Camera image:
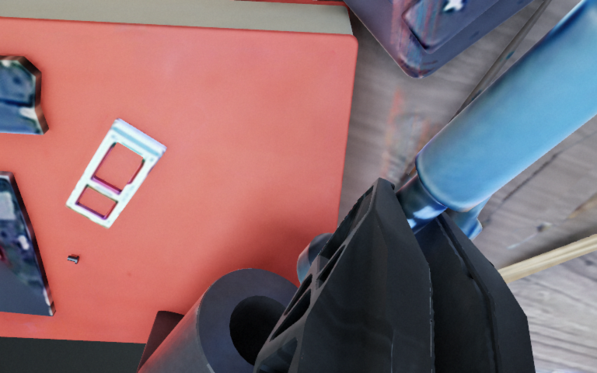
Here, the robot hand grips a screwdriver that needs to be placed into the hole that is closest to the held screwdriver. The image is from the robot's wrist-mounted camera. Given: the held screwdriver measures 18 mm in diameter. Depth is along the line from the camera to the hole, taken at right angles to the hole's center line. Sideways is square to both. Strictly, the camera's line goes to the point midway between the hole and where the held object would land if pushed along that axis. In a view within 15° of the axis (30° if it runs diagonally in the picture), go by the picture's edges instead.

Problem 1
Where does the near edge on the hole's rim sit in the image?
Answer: [239, 354]
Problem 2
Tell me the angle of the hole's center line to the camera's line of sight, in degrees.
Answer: 35 deg
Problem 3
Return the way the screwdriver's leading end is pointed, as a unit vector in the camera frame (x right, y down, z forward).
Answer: [-0.53, 0.58, 0.62]
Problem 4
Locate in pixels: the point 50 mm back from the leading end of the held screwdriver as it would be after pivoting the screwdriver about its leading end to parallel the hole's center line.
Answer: [485, 142]
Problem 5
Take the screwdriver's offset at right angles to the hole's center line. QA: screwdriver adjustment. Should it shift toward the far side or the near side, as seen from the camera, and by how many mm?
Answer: Near side, 10 mm
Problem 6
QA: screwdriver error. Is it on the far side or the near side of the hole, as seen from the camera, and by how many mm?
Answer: Far side, 10 mm
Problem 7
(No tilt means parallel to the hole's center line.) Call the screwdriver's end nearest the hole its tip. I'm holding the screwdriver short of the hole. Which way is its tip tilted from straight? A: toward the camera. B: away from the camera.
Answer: A
